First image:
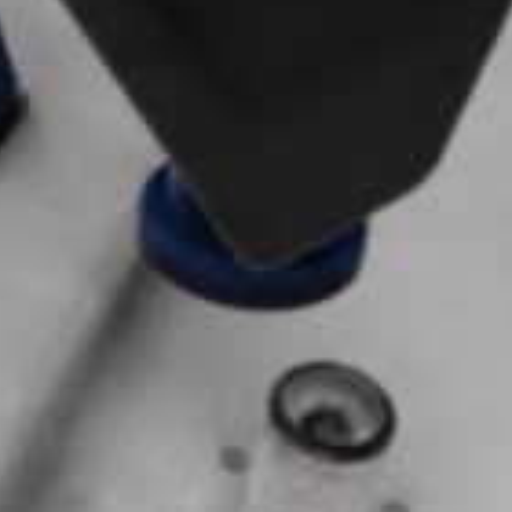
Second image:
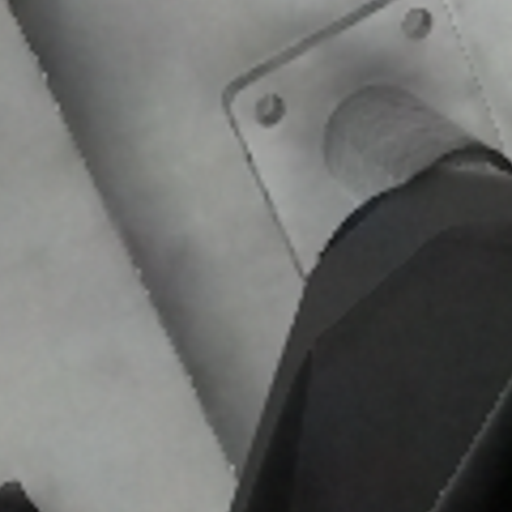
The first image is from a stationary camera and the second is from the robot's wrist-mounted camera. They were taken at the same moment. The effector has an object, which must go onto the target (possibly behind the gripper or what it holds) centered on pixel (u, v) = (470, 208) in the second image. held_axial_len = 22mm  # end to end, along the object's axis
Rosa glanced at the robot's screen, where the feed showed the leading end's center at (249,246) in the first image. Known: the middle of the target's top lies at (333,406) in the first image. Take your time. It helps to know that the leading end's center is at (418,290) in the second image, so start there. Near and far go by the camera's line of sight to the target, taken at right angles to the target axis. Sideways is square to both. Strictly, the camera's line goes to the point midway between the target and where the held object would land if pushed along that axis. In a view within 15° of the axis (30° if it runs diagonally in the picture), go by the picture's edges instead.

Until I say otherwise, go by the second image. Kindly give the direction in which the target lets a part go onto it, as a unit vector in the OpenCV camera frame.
[-0.41, -0.23, 0.88]
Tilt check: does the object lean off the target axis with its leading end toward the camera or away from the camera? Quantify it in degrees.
8° away
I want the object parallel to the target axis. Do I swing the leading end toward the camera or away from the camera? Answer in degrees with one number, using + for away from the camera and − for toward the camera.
-8
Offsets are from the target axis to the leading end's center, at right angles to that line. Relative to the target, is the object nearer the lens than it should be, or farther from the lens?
Nearer
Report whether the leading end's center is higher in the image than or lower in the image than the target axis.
lower
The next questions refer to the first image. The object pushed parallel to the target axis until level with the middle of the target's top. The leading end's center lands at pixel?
(227,346)
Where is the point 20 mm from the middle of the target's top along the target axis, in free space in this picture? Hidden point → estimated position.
(399,170)
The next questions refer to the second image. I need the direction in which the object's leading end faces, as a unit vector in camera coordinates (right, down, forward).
[-0.30, -0.15, 0.94]
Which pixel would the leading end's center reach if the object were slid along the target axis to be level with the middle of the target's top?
(359,242)
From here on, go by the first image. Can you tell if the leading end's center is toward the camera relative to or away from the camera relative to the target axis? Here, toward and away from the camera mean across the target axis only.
away
